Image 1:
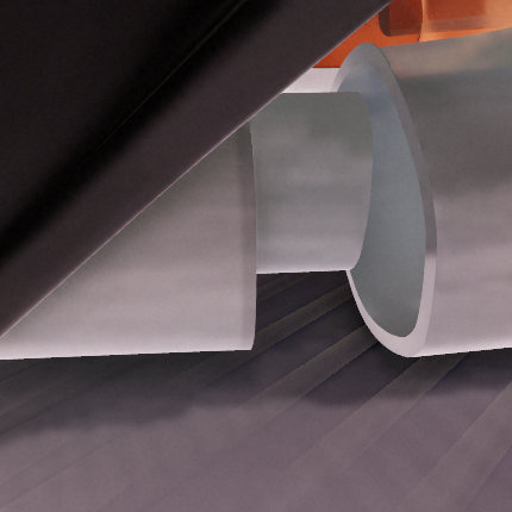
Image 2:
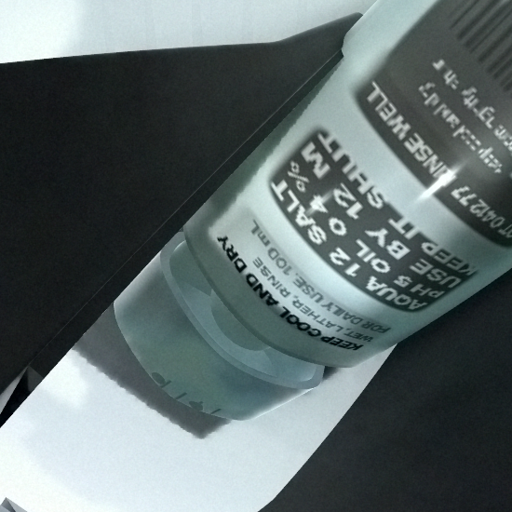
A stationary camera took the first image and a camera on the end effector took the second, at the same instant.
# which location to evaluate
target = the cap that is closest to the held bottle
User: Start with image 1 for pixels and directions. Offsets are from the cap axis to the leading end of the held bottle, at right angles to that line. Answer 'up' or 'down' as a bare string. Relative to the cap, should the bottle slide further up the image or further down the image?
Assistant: down
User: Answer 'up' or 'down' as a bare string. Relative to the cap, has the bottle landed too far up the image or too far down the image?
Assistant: up
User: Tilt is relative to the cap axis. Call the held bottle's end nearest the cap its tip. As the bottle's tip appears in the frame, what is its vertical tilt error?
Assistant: Tip tilted down
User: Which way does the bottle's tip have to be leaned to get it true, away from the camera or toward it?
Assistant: Toward
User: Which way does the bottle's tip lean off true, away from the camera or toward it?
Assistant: Away
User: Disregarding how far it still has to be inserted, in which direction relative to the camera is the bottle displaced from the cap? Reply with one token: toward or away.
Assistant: toward
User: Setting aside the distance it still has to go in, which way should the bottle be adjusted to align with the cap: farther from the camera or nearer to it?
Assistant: Farther
